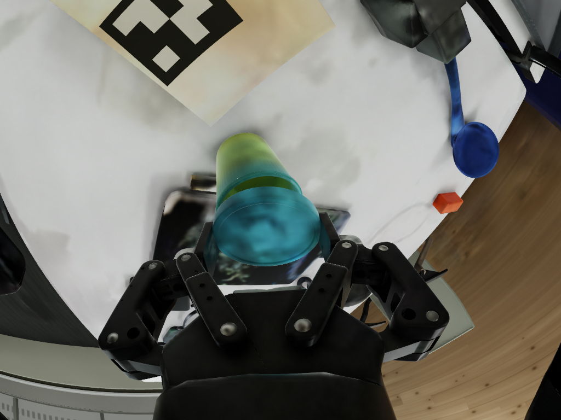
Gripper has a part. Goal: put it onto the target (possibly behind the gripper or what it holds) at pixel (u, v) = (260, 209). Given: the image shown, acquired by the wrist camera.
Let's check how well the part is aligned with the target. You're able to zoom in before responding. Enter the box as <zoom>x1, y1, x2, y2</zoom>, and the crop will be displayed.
<zoom>170, 140, 340, 310</zoom>
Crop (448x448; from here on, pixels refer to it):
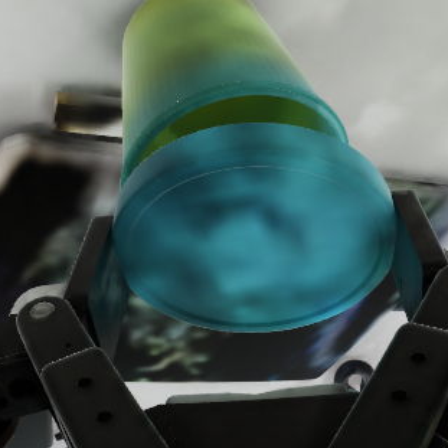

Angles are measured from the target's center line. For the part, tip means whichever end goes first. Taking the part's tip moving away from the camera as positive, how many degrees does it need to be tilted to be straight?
-3°

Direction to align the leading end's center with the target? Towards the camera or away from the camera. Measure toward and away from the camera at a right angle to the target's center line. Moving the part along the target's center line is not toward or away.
Away

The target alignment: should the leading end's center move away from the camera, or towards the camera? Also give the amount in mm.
3 mm away

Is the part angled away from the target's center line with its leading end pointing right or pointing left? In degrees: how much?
12° right

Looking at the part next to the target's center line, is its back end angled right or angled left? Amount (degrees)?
12° left

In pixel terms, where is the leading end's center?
(254, 228)

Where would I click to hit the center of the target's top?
(239, 182)

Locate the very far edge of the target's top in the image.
(262, 250)

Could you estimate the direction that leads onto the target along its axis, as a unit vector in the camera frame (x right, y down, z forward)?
[-0.28, -0.69, 0.66]

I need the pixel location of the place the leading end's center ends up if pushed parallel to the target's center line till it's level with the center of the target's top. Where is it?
(237, 176)

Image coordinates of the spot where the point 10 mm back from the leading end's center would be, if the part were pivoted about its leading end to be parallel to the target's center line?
(264, 258)

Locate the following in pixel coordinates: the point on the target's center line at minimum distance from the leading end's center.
(256, 234)
